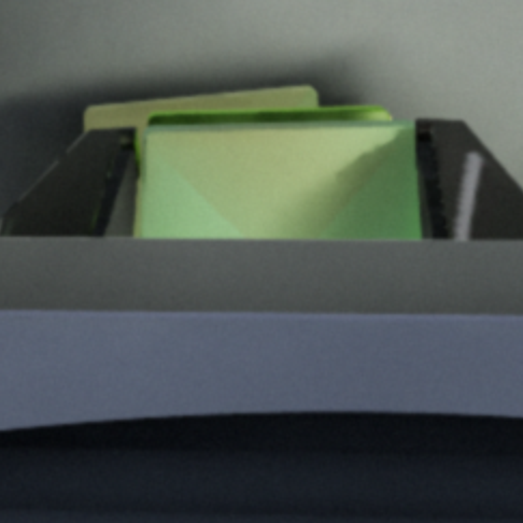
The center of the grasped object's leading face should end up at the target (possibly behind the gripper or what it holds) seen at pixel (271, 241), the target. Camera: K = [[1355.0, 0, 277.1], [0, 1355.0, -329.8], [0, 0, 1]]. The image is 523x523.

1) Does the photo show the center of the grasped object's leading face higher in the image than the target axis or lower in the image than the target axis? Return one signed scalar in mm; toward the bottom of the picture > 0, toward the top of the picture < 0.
-1.4
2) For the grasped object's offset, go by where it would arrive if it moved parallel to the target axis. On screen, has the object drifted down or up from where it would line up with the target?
Up
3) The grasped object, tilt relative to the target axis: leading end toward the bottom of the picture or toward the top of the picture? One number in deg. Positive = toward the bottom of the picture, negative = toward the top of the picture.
-5.7
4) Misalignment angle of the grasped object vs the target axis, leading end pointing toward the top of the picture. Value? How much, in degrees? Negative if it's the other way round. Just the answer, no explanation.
5.7
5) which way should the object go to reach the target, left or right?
right
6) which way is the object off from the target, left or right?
left
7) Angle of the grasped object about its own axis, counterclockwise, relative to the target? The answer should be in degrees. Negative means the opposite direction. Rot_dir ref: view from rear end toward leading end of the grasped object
-0.6
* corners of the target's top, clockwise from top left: (146, 113), (391, 107), (398, 370), (144, 382)
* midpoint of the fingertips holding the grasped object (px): (283, 147)
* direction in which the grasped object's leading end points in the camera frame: [-0.14, 0.09, 0.99]
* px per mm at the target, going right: 9.3
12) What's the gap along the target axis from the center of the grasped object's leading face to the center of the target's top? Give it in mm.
Unclear when looking along the axis: roughly 6 to 23 mm. A look from the side would help.
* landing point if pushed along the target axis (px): (264, 227)
